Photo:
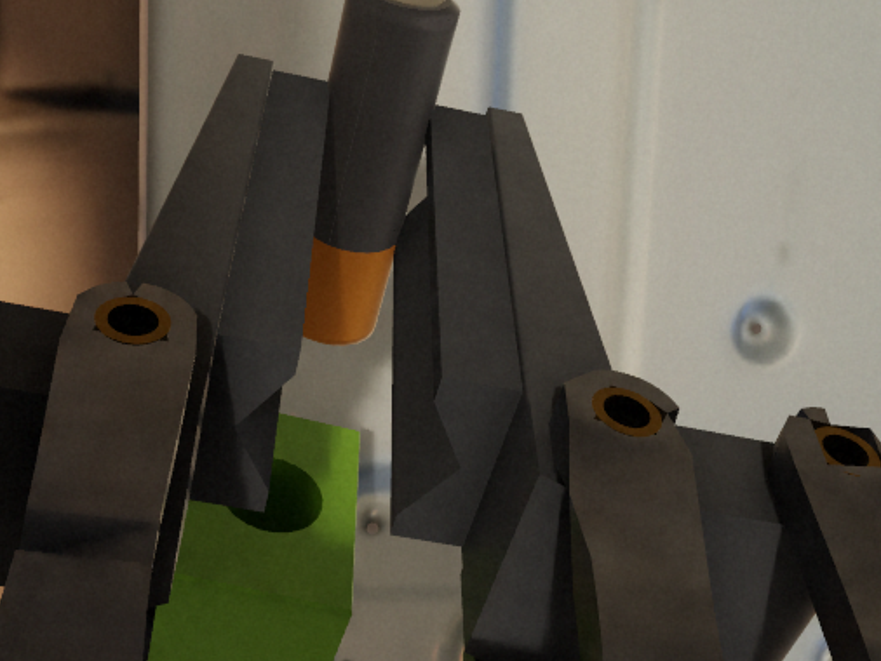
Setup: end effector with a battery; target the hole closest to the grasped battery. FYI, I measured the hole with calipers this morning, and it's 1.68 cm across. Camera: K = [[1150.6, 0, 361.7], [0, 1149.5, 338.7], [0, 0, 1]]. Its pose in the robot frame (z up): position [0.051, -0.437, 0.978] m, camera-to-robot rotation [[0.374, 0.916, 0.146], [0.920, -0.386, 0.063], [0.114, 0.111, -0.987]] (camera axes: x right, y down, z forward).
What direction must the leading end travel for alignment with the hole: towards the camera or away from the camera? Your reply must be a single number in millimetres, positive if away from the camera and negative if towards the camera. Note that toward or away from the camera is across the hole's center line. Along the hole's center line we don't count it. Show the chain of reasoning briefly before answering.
Leading end at [325, 325], hole at [271, 493]
Gap along the axis ≈ 32.6 mm
Pushed straight in, it lands at [275, 484]
Its miss has a component of 9.3 px away from the camera
Scale that way ≈ 4.29 px/mm
Offset = 9.3 / 4.29 = 2.2 mm
Answer: -2.2
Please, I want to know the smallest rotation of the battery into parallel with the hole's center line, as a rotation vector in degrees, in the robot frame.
[-1, 1, -3]
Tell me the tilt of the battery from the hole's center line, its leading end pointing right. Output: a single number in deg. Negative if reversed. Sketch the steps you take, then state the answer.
Leading end at [325, 325]
30 mm back along its center line: [369, 141]
If it were straight, that would be at [382, 145]
The difference has a component of 13.5 px left
At about 7.68 px/mm, that's 13.5 / 7.68 = 1.8 mm
Its back end leans asin(1.8 / 30) = 3° that way, so its leading end points right
Answer: 3
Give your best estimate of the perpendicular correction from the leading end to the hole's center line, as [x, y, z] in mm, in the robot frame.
[0.6, -1.0, 1.8]
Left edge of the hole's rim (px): [221, 477]
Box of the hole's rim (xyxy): [219, 456, 322, 532]
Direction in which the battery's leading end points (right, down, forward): [-0.21, 0.79, 0.57]
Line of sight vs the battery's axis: 55°
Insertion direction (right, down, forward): [-0.27, 0.78, 0.57]
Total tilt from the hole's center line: 3°
